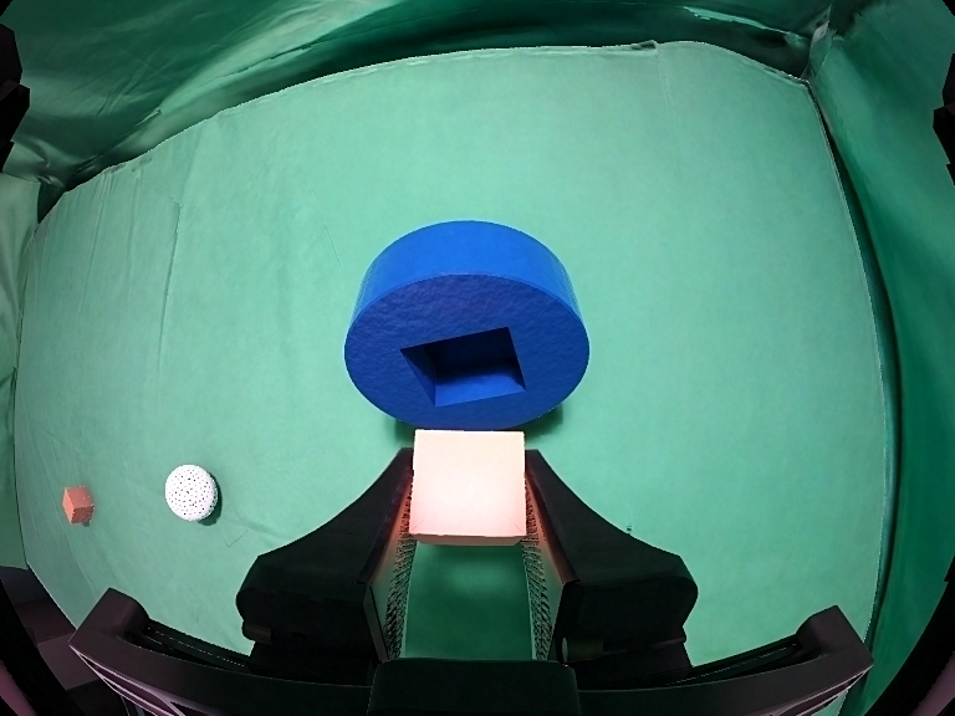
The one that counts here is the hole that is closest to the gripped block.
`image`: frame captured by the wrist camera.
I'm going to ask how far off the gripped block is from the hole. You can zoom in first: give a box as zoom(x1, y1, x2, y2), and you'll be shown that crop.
zoom(320, 270, 670, 620)
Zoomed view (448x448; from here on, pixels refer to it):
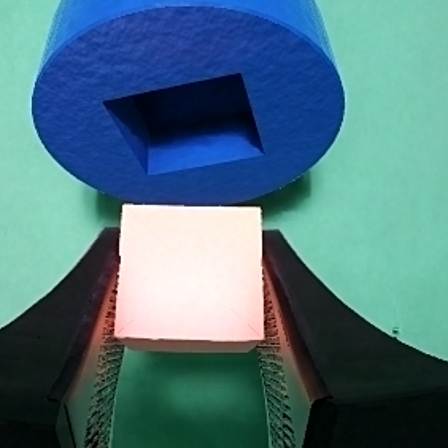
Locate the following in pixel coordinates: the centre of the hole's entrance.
x=188, y=130
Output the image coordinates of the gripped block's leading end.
x=191, y=227
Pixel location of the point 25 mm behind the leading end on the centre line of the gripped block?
x=189, y=327
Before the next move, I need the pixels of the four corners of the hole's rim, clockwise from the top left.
x=101, y=101, x=240, y=72, x=264, y=154, x=147, y=175
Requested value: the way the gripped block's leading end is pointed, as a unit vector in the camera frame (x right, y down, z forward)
[0.01, -0.85, 0.52]
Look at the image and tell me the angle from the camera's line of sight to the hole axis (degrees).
51 degrees
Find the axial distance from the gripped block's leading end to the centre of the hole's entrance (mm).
28 mm
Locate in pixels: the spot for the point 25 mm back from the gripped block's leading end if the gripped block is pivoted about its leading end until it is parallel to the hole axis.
x=193, y=324
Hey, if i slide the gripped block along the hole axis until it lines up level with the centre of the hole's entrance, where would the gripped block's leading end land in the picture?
x=189, y=137
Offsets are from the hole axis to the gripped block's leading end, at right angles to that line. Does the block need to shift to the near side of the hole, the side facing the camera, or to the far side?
near
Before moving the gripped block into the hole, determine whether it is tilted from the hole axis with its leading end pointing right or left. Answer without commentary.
right
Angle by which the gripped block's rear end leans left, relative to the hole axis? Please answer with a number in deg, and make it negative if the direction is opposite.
2
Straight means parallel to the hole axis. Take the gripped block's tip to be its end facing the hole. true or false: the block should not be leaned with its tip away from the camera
false
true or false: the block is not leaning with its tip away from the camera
true
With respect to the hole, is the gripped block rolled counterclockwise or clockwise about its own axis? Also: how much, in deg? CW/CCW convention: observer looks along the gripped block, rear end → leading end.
clockwise, 16 degrees
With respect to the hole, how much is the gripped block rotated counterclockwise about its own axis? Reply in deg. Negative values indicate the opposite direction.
-16
